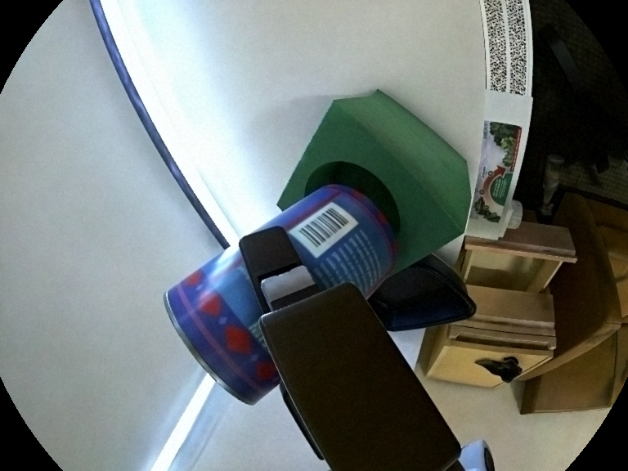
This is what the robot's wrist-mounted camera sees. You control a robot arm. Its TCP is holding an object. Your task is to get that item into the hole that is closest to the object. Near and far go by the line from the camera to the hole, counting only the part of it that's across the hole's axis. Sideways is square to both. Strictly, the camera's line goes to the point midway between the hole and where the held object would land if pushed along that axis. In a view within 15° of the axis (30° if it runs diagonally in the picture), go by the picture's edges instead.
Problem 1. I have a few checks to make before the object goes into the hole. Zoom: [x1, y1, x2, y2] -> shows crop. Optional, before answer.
[80, 30, 470, 420]
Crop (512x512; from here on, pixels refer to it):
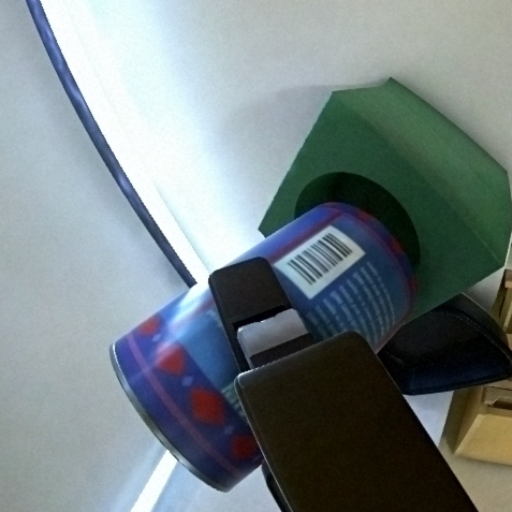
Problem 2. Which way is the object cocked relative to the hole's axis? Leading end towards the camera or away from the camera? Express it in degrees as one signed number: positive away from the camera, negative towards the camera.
-10
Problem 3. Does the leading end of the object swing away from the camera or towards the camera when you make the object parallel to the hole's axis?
Away
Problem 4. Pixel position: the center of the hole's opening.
(351, 242)
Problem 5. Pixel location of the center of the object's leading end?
(356, 267)
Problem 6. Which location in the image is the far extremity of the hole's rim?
(318, 275)
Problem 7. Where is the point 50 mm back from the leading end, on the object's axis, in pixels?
(283, 327)
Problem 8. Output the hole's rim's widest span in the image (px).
146 px
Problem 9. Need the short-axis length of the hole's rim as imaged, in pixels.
108 px
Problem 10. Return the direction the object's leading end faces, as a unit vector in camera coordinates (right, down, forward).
[0.71, -0.53, 0.46]
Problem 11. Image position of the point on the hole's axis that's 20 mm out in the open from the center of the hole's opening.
(329, 261)
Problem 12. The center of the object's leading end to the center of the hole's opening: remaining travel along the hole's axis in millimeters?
8.0 mm
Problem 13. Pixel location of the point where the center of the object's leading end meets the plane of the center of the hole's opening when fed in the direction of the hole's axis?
(364, 259)
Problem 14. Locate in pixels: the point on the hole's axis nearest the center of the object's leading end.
(343, 249)
